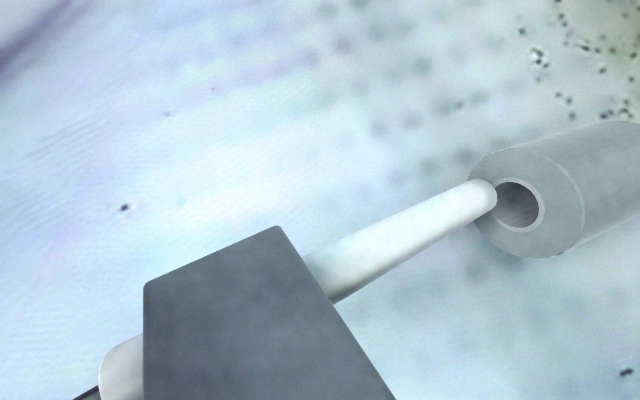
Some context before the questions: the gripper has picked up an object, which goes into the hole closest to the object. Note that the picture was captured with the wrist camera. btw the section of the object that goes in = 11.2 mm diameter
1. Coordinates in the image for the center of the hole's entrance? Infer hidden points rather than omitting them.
(512, 205)
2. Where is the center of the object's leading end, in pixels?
(482, 193)
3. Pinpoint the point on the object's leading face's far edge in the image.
(470, 198)
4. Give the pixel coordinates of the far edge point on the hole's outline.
(492, 211)
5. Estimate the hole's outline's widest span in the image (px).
52
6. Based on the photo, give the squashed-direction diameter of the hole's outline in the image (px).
42
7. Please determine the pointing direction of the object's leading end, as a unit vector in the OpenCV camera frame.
[0.87, -0.37, 0.33]
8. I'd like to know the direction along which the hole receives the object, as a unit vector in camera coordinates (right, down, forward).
[0.92, -0.26, 0.30]
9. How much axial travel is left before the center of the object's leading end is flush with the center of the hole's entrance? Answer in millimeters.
4.1 mm
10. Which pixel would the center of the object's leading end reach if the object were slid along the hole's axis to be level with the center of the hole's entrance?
(493, 189)
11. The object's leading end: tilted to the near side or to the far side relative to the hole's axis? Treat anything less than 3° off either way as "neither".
neither
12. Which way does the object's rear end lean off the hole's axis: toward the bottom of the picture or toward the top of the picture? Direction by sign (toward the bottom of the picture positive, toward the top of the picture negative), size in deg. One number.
7
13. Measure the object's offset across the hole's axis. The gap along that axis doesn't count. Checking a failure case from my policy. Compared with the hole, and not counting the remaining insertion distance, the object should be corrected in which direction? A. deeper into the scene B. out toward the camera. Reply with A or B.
B
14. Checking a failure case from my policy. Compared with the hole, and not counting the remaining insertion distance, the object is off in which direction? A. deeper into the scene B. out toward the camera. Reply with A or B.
A
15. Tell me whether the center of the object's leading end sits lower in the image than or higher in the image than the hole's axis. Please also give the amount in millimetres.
5.9 mm higher
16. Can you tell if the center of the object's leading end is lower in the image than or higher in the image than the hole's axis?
Higher
